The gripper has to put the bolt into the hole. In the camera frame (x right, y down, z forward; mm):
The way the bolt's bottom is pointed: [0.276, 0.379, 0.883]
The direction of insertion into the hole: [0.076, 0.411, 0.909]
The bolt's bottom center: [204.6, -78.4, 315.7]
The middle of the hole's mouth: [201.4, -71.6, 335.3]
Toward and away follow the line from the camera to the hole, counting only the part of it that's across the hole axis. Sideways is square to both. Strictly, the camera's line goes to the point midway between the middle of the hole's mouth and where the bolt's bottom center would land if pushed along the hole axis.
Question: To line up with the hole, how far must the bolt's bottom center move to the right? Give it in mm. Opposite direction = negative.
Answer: -5
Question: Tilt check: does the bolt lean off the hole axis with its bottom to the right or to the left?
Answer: right
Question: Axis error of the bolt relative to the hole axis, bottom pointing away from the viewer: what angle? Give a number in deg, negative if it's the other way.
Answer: 9
